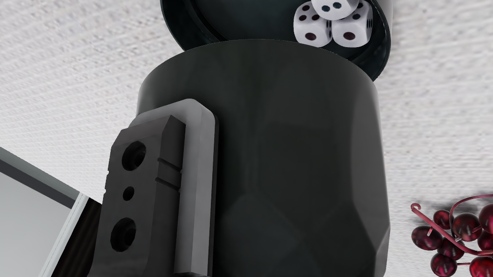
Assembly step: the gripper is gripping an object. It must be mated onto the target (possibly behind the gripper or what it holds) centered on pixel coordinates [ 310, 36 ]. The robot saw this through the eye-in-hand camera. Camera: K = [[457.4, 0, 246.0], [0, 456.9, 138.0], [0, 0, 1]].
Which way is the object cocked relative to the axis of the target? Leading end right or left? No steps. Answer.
left
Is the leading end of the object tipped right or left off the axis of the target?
left
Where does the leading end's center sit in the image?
[257, 113]
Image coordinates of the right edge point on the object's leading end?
[371, 121]
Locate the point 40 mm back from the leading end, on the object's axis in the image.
[256, 238]
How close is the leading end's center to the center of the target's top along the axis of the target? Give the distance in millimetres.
35.0 mm
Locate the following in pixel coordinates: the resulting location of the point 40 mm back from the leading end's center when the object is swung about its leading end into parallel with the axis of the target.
[217, 232]
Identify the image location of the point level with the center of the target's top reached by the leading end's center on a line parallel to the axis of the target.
[285, 30]
